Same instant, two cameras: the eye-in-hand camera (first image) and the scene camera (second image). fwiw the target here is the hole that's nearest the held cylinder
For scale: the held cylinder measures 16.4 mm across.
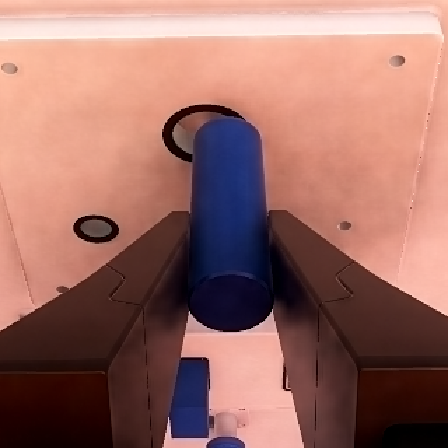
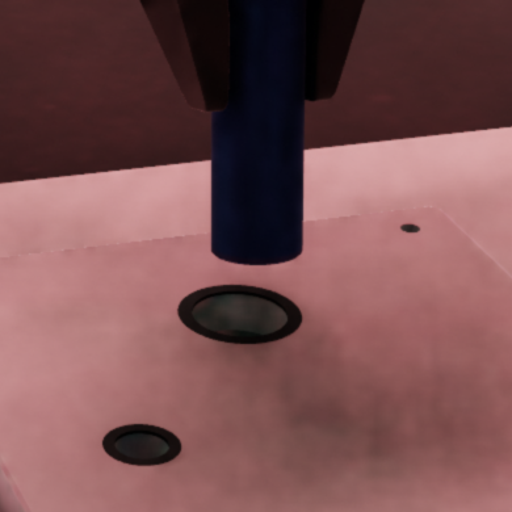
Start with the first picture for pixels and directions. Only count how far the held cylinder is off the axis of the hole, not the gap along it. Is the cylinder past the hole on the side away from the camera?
No
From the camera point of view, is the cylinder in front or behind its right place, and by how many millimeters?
In front, 7 mm
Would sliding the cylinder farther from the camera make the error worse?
No
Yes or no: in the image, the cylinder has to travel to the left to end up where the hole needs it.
Yes
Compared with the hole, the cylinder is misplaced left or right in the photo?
Right
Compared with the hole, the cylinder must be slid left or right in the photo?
Left
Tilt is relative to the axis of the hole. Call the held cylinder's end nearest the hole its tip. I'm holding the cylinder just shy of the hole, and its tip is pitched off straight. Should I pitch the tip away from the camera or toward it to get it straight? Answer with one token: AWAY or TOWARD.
TOWARD
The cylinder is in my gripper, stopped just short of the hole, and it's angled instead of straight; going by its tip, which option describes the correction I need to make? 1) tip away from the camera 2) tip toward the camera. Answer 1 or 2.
2
